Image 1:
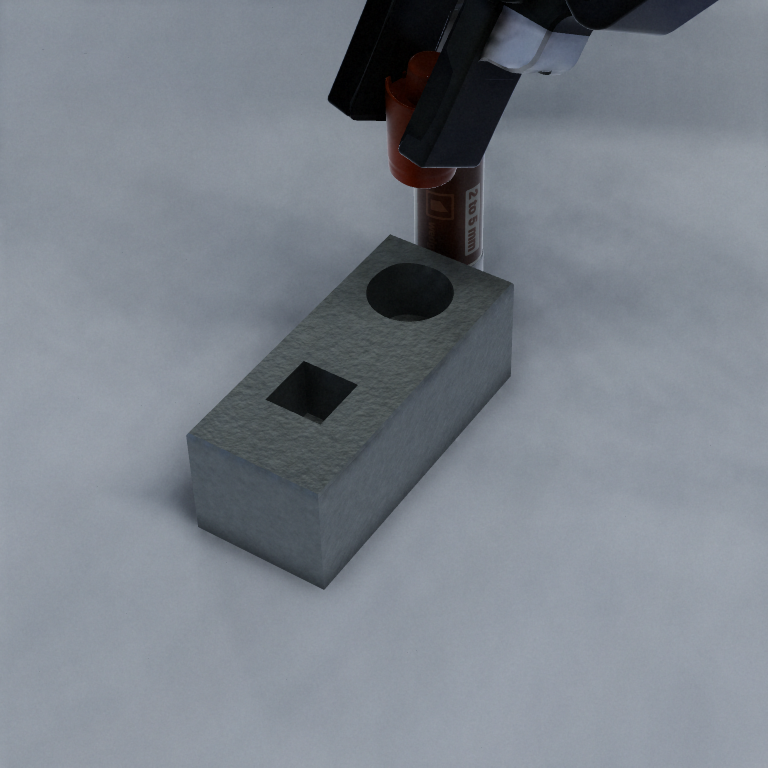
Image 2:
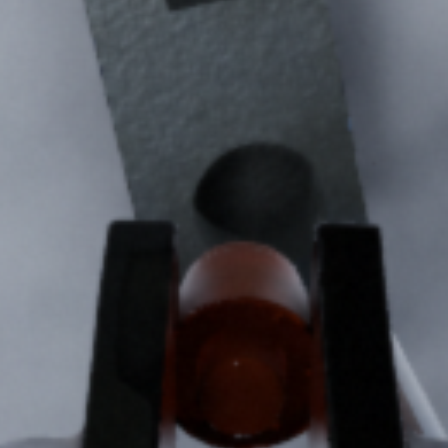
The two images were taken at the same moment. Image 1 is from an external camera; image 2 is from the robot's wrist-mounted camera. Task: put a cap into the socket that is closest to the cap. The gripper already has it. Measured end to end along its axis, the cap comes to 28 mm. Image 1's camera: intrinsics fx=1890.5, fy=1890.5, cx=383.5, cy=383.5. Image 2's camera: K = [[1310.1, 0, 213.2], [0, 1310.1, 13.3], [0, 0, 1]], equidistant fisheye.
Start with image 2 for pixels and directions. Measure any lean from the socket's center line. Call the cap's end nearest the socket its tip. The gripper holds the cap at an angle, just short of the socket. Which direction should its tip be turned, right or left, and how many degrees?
Left, 5 degrees
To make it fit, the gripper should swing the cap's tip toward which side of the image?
Left
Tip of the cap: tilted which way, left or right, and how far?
5° to the right
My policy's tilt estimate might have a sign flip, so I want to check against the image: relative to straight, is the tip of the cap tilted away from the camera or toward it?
The tip is tilted away from the camera.
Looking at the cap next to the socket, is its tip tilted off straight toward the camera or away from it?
Its tip is tilted off away from the camera.
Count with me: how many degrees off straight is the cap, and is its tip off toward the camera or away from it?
2 degrees, away from the camera.
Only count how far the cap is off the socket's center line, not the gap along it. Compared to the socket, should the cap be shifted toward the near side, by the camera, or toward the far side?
Toward the far side, 4.4 mm.
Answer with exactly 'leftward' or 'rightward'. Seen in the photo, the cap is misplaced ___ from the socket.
leftward
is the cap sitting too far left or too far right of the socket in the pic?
too far left
